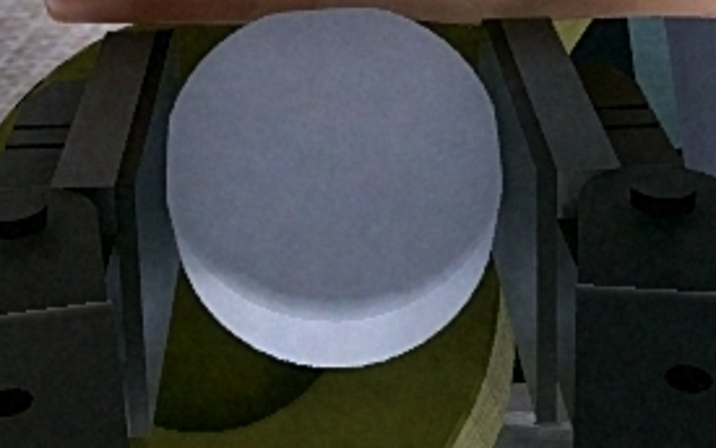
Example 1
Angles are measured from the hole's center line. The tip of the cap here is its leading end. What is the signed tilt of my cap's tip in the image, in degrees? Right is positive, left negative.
-8°
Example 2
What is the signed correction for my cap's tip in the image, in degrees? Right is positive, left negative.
8°
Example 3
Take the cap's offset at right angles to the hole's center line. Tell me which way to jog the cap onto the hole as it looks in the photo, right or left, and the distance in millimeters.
Left, 16 millimeters
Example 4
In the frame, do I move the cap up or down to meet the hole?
down
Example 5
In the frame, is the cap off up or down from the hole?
up
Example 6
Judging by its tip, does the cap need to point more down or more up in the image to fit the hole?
up
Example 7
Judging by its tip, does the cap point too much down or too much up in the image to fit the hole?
down
